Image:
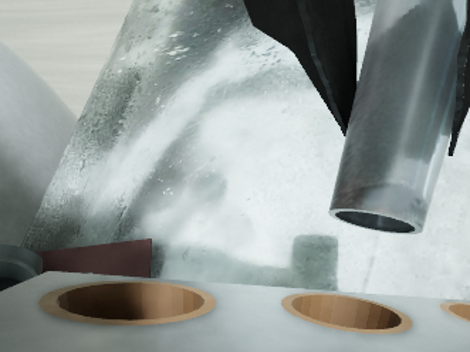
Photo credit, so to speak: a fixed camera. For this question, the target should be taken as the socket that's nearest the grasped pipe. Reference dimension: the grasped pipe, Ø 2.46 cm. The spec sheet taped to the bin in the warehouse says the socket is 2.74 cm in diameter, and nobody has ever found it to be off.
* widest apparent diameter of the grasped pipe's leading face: 96 px
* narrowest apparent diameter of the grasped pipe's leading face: 19 px
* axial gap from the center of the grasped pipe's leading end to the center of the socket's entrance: 20.9 mm
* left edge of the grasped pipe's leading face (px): (328, 213)
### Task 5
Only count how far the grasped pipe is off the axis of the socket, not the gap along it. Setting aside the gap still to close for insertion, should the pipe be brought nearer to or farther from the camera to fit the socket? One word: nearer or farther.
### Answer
nearer
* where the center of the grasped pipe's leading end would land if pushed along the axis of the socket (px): (358, 299)
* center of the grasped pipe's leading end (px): (374, 222)
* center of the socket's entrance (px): (345, 309)
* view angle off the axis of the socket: 75 degrees
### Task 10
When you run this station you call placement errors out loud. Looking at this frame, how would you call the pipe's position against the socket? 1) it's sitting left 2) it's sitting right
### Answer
2
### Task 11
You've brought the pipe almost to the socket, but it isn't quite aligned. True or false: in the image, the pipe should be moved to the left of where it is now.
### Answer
True
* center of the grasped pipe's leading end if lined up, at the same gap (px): (362, 221)
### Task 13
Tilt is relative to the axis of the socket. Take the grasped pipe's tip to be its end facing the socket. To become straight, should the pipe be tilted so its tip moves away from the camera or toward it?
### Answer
It should be tilted so its tip moves away from the camera.
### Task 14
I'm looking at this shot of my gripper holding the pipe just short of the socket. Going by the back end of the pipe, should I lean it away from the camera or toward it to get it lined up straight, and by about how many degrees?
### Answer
Toward the camera, 10°
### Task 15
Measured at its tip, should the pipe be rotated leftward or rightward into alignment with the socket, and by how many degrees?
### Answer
Rightward, 3°
